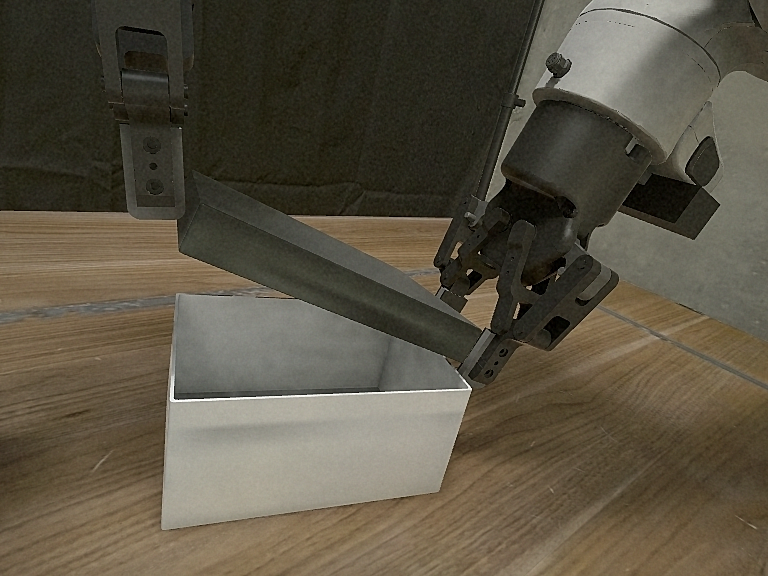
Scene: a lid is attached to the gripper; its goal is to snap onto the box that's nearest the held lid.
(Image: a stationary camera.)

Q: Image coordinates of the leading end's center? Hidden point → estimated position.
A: (315, 280)

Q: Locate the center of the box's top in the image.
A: (317, 338)

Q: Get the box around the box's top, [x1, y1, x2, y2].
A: [169, 292, 473, 402]

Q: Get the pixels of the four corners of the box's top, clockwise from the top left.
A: (175, 292), (401, 302), (473, 390), (169, 402)

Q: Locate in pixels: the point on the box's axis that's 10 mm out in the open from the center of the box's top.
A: (320, 324)

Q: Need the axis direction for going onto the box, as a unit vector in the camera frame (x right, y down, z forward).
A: [-0.22, 0.90, 0.37]

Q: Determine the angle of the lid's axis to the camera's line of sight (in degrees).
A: 80°

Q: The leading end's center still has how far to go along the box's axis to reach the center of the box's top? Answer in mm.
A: 34.4 mm

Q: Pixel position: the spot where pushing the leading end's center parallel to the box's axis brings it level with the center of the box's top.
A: (306, 331)

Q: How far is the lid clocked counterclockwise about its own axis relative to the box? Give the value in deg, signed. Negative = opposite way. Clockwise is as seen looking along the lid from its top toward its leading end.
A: +1

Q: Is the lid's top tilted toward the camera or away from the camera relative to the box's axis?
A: away

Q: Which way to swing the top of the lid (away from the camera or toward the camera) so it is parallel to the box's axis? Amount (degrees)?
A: toward, 12°

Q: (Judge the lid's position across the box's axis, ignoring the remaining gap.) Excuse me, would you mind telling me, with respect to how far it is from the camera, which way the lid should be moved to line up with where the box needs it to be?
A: Nearer the camera

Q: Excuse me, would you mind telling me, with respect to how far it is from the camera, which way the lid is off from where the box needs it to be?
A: Too far from the camera

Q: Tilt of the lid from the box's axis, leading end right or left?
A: left

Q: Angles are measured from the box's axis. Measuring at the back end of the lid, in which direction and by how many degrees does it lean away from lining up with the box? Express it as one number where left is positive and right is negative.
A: -17°
